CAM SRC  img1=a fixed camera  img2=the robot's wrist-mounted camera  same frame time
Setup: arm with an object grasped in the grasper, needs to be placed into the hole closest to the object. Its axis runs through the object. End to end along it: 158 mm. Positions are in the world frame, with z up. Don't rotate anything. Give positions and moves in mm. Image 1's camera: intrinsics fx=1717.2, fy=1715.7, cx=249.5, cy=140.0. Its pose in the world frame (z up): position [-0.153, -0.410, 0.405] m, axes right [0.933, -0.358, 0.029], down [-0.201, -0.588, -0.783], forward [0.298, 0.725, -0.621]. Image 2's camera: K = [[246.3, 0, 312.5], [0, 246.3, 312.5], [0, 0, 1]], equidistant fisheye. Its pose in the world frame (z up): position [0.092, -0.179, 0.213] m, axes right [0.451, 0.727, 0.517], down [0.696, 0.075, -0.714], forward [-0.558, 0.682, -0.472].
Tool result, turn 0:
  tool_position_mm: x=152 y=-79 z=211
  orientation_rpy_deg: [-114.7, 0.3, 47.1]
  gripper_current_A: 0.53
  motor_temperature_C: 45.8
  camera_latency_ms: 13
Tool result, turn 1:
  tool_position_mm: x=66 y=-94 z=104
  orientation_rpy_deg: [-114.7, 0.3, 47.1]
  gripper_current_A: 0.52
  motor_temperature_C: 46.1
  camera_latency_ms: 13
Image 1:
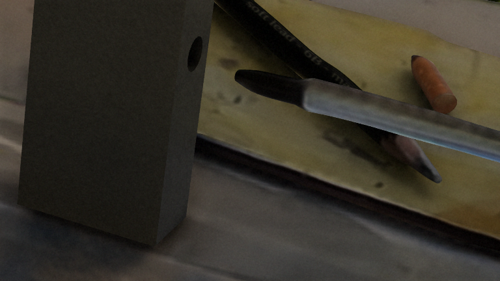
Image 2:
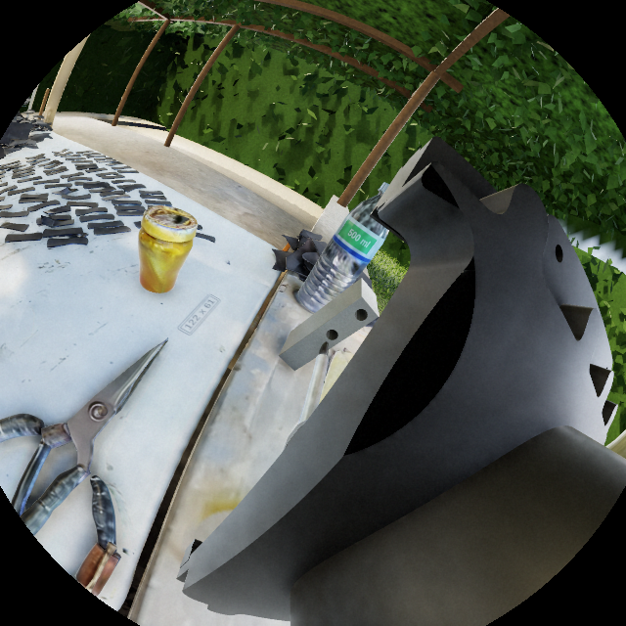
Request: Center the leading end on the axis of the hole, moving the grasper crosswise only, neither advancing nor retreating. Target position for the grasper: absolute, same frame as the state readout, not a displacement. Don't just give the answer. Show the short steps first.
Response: Now at x=66 y=-94 z=104
Move by x=2 y=2 z=1
x: 66 + 2 = 68
y: -94 + 2 = -92
z: 104 + 1 = 105
So: x=68 y=-92 z=105
